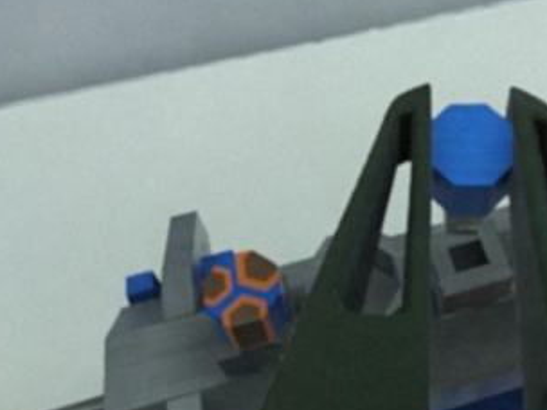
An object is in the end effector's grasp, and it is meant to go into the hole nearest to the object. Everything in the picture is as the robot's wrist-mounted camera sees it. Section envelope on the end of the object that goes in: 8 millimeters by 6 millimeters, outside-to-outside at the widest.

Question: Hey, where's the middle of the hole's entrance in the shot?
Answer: x=468, y=255

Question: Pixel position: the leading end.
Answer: x=461, y=222

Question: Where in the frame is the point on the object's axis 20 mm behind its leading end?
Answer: x=464, y=189

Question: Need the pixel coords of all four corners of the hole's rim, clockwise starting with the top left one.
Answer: x=446, y=247, x=480, y=238, x=490, y=263, x=455, y=273

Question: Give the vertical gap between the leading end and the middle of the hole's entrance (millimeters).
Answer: 15.4

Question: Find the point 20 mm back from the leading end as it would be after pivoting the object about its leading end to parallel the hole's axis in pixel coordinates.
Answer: x=466, y=176

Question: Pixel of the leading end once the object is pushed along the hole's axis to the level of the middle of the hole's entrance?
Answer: x=457, y=251

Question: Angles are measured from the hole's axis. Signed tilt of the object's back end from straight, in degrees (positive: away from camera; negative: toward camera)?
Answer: -9°

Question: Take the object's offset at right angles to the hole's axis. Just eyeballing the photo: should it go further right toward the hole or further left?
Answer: It should go further right.

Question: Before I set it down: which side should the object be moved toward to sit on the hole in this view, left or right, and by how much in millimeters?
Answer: Right, 2.7 millimeters

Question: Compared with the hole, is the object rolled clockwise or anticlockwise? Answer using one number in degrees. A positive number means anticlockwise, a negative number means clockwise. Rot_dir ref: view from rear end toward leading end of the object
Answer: -17

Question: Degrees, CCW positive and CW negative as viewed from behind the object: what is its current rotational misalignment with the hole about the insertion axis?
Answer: -17°
